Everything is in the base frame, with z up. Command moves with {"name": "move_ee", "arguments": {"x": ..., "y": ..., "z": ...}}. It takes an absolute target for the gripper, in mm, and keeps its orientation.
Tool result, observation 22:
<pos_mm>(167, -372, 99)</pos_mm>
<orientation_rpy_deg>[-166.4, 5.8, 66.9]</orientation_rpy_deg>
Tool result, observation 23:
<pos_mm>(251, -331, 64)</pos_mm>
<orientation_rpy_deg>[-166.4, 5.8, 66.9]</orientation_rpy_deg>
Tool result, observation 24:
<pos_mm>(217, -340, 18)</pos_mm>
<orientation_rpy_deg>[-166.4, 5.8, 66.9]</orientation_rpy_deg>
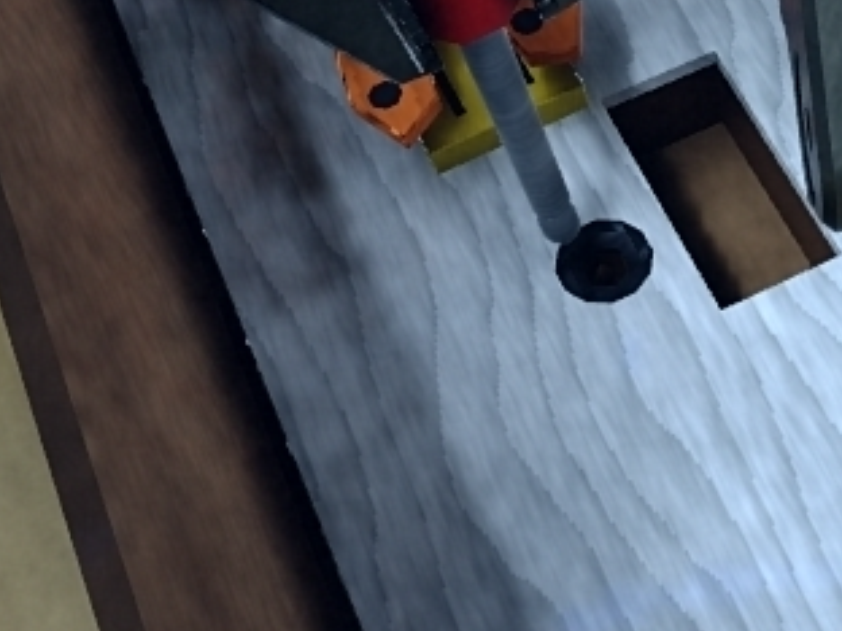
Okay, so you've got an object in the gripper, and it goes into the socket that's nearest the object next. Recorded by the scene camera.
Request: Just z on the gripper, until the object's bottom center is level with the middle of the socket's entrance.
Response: {"name": "move_ee", "arguments": {"x": 217, "y": -340, "z": 17}}
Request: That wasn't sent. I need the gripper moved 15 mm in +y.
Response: {"name": "move_ee", "arguments": {"x": 217, "y": -325, "z": 18}}
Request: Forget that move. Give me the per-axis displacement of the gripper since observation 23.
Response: (-34, -9, -46)
